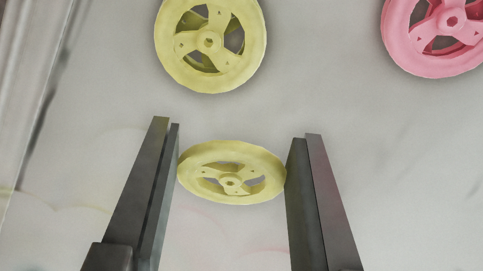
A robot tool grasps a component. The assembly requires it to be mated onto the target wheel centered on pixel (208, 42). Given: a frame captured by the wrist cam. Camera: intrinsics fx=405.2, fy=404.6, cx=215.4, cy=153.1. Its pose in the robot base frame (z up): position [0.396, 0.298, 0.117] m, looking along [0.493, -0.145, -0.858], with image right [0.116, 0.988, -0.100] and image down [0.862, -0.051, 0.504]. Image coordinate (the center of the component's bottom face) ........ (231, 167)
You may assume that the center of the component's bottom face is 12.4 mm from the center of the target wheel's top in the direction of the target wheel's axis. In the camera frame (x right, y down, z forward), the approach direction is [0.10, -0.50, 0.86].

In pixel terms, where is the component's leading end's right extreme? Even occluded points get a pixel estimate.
(284, 176)
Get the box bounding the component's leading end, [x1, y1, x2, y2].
[178, 136, 286, 192]
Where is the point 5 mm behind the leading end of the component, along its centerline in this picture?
(229, 183)
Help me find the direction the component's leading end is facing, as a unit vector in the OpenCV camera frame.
[0.12, -0.84, 0.53]
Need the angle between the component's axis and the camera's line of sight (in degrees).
60°
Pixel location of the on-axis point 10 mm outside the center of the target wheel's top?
(204, 53)
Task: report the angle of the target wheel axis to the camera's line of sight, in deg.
16°
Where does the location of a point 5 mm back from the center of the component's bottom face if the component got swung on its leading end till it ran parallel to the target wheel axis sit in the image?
(230, 177)
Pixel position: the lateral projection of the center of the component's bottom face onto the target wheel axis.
(202, 56)
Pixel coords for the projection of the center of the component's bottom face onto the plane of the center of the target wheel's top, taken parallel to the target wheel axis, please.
(234, 145)
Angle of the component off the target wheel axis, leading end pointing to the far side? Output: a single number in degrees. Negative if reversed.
-27
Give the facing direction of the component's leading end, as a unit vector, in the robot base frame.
[-0.45, 0.08, -0.89]
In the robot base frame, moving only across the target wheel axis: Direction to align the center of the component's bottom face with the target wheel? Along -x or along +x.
-x
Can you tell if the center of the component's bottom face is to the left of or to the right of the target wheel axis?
right
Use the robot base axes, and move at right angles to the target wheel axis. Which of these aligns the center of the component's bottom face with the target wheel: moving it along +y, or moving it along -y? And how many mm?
-y, 3.9 mm
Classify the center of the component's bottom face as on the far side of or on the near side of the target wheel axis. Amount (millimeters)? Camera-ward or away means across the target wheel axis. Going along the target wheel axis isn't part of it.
far side, 29.0 mm
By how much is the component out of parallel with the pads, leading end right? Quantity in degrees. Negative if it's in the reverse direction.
+2
